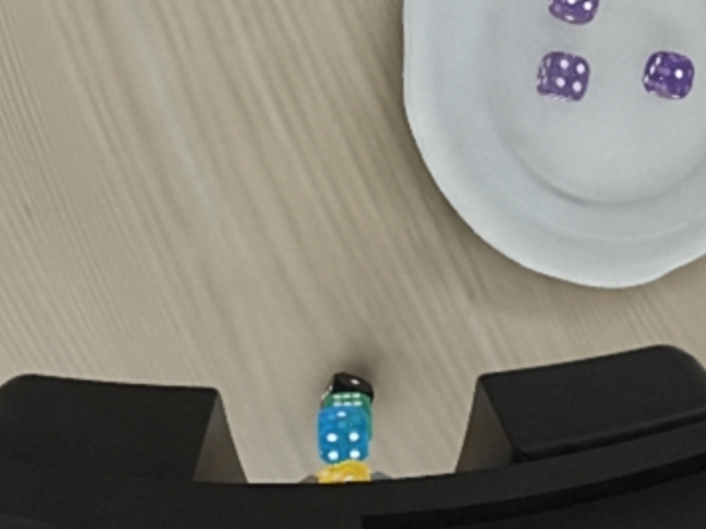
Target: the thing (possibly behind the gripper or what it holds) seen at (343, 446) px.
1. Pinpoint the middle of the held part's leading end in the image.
(347, 481)
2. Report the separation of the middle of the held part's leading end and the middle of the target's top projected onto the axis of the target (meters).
0.016 m
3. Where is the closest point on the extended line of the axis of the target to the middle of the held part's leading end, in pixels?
(345, 474)
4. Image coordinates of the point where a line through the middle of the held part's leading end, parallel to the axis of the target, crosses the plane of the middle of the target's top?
(345, 453)
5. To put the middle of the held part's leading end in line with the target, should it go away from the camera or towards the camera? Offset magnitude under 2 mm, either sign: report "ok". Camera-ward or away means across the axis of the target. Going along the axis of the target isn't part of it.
towards
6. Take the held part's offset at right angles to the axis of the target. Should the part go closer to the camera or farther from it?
Closer
